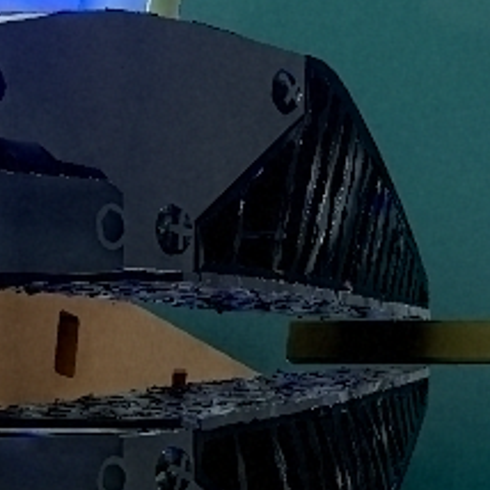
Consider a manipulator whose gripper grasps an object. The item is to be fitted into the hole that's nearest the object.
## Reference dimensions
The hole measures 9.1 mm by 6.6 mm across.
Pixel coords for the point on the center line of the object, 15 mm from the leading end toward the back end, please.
[399, 342]

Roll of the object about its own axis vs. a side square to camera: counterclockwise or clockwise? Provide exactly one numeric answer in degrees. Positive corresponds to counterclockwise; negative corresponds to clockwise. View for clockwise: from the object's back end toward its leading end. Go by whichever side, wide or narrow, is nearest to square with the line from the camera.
-11

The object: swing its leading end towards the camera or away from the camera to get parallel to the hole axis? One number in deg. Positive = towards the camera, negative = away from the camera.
0

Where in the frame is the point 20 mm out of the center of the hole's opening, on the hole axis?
[215, 344]

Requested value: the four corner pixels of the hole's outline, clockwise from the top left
[59, 308], [79, 317], [74, 379], [53, 371]

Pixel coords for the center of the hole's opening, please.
[67, 344]

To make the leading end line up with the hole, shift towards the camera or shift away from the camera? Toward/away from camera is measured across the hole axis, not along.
Away

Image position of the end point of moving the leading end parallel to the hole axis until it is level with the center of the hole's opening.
[56, 341]

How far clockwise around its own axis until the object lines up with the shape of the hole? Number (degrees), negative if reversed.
0

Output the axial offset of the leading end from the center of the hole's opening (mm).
31.1

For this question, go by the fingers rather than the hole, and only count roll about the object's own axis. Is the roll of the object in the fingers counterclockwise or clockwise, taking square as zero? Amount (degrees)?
12° clockwise

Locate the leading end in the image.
[289, 342]
